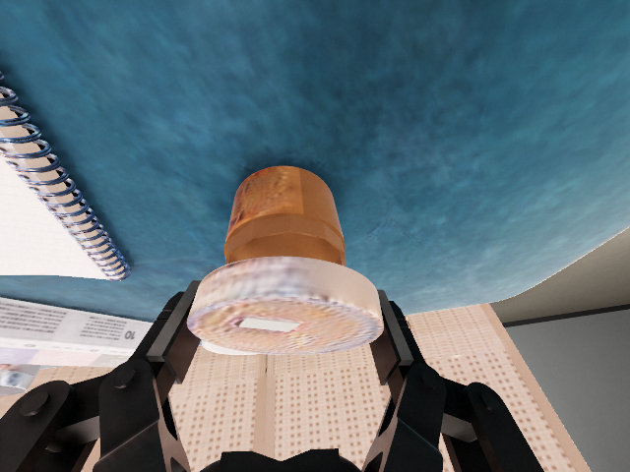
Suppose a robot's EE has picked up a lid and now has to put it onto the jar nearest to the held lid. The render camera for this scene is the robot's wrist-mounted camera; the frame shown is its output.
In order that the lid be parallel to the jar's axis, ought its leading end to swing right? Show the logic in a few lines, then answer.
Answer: Leading end at [291, 303]
10 mm back along its center line: [289, 324]
If it were straight, that would be at [291, 324]
The difference has a component of 2.2 px left
At about 2.18 px/mm, that's 2.2 / 2.18 = 1.0 mm
Its tail end leans asin(1.0 / 10) = 6° that way, so its leading end points right
Answer: No
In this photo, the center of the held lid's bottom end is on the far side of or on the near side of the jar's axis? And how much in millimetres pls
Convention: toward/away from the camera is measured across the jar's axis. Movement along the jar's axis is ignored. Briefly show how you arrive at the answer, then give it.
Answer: Leading end at [291, 303], jar at [287, 271]
Gap along the axis ≈ 28.8 mm
Pushed straight on, it lands at [289, 256]
Its miss has a component of 14.7 px to the near side
Scale that way ≈ 0.91 px/mm
Offset = 14.7 / 0.91 = 16.2 mm
Answer: 16.2 mm to the near side
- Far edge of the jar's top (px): [288, 297]
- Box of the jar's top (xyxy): [224, 230, 345, 297]
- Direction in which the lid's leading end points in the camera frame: [-0.01, -0.76, 0.65]
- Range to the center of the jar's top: 13.7 cm
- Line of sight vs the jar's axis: 58 degrees
